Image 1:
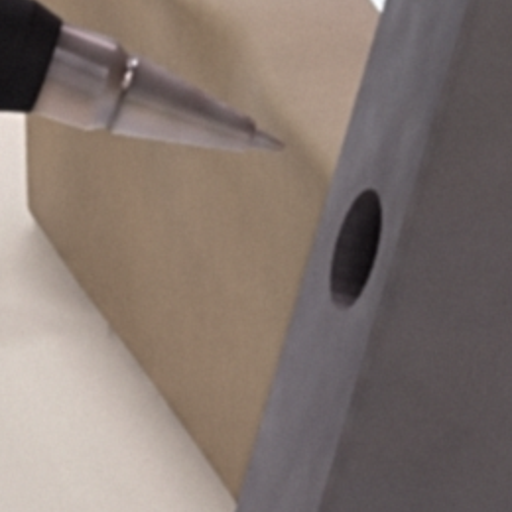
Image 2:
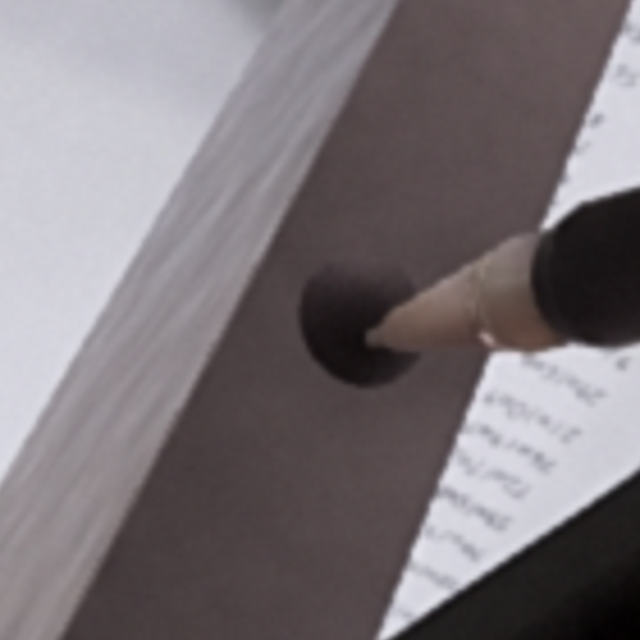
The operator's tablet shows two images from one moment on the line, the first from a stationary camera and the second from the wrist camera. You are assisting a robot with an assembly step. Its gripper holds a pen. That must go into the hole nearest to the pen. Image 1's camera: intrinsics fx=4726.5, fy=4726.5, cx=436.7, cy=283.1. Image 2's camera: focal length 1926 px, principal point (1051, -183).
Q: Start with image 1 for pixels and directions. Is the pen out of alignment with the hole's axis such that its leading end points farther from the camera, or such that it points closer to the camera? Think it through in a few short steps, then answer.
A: If it were straight, the pen would be seen about 71° from end-on
It's seen about 84° from end-on
Its back end leans 84 - 71 = 13° farther from the camera, so its leading end points closer to the camera
Final answer: closer
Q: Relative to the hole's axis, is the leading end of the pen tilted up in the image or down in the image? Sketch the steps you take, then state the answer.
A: Leading end at (283, 148)
20 mm back along its center line: (69, 73)
If it were straight, that would be at (72, 91)
The difference has a component of 17.0 px up in the image
At about 11.47 px/mm, that's 17.0 / 11.47 = 1.5 mm
Its back end leans asin(1.5 / 20) = 4° that way, so its leading end points down in the image
Final answer: down
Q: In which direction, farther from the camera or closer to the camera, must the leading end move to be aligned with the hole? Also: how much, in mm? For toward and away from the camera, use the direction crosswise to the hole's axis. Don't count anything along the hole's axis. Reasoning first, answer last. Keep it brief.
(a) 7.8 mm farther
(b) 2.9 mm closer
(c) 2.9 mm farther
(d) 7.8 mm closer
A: Image 1: leading end at (283, 148), hole at (355, 249)
Image 2: leading end at (369, 338), hole at (364, 319)
Let g be the gap along the axis, d the offset away from image 1's camera, and s the offset downward in image 1
s ≈ -7.1 mm
In image 1 it looks 8.4 mm out along the axis: 0.94 g + 0.34 d = 8.4
In image 2 it looks 1.4 mm across the axis (down is positive): 0.84 d - 0.54 s = 1.4
Solving: g = 10.0 mm, d = -2.9 mm
Final answer: c
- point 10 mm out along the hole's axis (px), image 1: (253, 223)
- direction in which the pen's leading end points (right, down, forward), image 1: [0.94, 0.32, 0.15]
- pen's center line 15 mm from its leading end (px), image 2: (506, 301)
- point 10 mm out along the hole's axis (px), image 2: (429, 274)
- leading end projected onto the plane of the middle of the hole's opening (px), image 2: (303, 382)
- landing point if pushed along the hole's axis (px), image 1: (386, 175)
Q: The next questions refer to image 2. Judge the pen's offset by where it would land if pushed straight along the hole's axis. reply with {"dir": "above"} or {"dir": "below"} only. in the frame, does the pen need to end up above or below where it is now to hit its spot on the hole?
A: {"dir": "above"}
